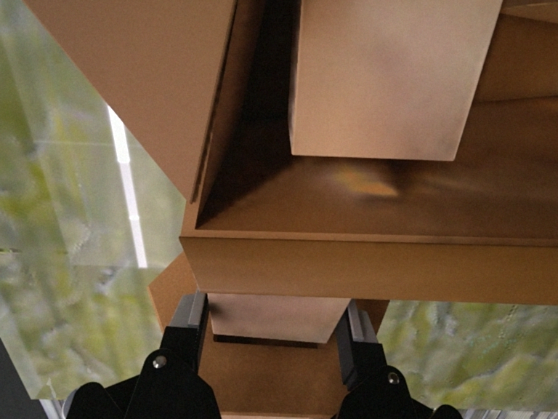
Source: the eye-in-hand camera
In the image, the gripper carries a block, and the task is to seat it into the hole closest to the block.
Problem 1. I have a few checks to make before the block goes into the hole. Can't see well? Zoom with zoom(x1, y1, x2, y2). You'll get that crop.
zoom(160, 200, 370, 410)
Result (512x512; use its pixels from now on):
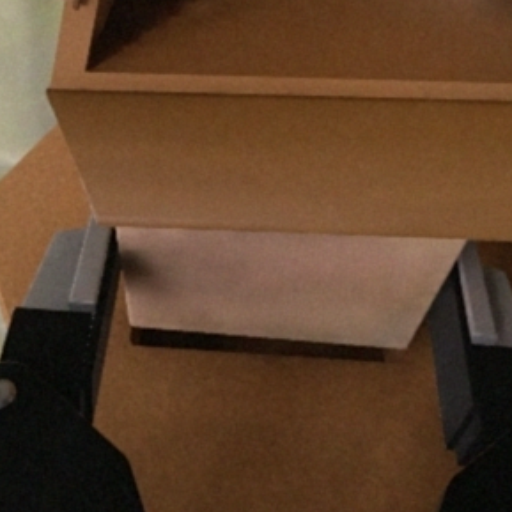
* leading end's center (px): (274, 209)
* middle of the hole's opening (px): (271, 227)
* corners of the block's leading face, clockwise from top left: (164, 92), (390, 110), (406, 349), (128, 333)
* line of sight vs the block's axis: 27 degrees
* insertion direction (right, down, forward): [-0.09, 0.67, 0.73]
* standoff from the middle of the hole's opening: 8.5 mm
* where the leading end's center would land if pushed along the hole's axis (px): (271, 227)
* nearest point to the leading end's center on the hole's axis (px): (274, 208)

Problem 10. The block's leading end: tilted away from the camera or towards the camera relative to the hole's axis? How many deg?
away, 3 degrees

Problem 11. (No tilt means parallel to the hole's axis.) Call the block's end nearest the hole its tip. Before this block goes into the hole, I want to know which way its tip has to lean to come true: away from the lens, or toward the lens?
Toward the lens
